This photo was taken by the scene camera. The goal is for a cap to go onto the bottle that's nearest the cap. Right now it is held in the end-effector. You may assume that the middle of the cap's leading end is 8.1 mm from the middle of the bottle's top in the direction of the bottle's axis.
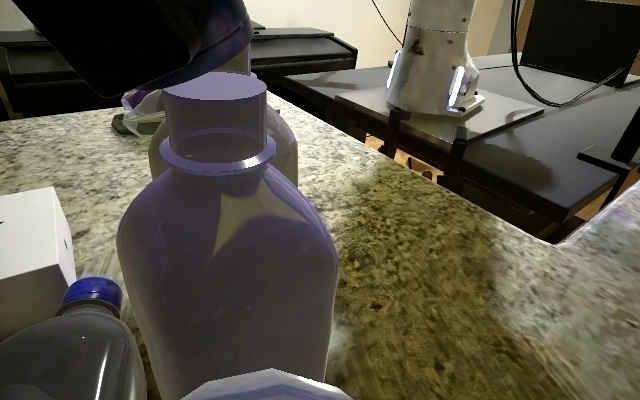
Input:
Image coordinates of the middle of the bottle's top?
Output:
(215,84)
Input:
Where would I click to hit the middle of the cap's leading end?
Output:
(191,54)
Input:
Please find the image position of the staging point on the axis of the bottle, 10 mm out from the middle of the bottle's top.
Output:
(212,41)
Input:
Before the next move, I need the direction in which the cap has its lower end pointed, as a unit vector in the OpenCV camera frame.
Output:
[0.26, 0.68, 0.69]
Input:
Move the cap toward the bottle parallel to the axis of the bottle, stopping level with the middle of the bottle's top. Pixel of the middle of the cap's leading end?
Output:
(195,89)
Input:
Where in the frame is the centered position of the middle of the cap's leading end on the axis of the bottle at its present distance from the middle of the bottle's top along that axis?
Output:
(212,50)
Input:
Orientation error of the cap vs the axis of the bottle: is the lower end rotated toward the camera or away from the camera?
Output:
away
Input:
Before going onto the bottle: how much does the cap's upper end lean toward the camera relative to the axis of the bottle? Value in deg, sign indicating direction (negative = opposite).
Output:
6
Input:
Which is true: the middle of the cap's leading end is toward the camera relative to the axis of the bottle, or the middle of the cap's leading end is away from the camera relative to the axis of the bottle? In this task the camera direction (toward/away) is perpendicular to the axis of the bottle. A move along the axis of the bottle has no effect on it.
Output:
toward
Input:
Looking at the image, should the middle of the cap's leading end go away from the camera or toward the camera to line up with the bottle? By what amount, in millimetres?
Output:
away, 4.8 mm
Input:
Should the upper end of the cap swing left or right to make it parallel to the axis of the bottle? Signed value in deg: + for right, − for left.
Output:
22
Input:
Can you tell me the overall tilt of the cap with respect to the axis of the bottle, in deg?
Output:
23°
